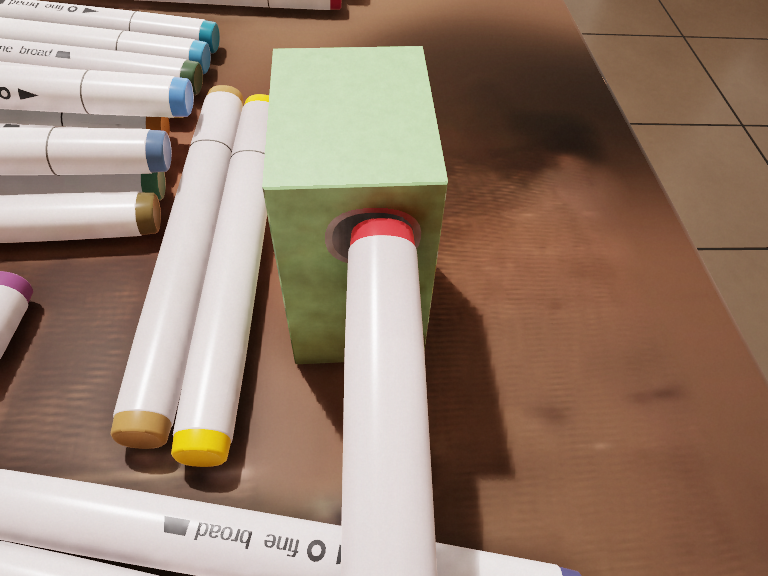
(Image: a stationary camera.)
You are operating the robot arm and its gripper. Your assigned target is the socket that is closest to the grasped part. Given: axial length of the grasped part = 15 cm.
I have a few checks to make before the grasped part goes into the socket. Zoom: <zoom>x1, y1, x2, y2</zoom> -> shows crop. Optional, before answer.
<zoom>230, 130, 590, 490</zoom>
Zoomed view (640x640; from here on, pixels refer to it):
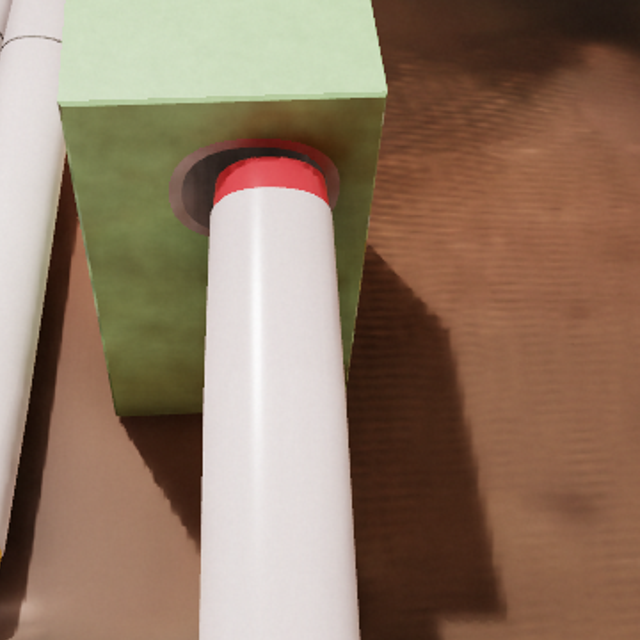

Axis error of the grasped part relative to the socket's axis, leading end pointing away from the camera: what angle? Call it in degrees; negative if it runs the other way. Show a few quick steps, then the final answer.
If it were straight, the grasped part would be seen about 48° from end-on
It's seen about 53° from end-on
Its rear end leans 53 - 48 = 5° farther from the camera, so its leading end points closer to the camera
=> -5

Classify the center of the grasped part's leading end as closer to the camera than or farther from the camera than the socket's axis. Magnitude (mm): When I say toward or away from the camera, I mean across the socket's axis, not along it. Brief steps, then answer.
Leading end at (270, 184), socket at (254, 192)
Gap along the axis ≈ 1.8 mm
Pushed straight in, it lands at (269, 173)
Its miss has a component of 17.7 px closer to the camera
Scale that way ≈ 5.16 px/mm
Offset = 17.7 / 5.16 = 3.4 mm
=> closer, 3.4 mm

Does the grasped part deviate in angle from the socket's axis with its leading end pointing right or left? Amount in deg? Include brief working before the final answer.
Leading end at (270, 184)
50 mm back along its center line: (278, 566)
If it were straight, that would be at (302, 549)
The difference has a component of 25.3 px left
At about 9.73 px/mm, that's 25.3 / 9.73 = 2.6 mm
Its rear end leans asin(2.6 / 50) = 3° that way, so its leading end points right
=> right, 3°
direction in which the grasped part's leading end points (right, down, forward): [-0.02, -0.85, 0.53]
